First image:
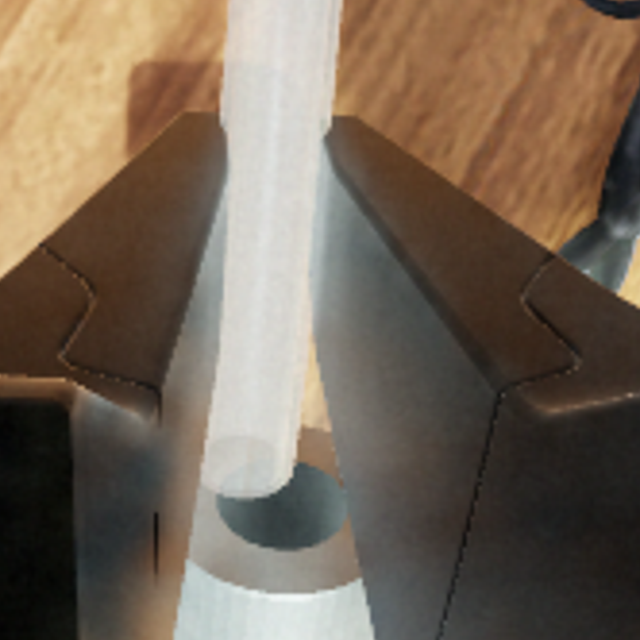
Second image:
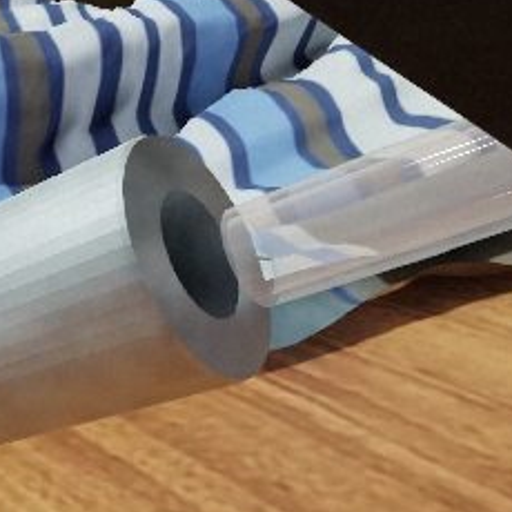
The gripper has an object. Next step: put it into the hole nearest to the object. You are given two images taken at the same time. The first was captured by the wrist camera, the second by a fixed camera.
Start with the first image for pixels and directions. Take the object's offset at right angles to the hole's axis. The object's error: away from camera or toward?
Away from the camera.
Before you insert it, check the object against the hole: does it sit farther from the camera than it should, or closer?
Farther
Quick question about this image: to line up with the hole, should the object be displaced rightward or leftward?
It should be displaced rightward.
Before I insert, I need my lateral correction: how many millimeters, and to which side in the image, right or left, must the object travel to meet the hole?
4.6 mm, right
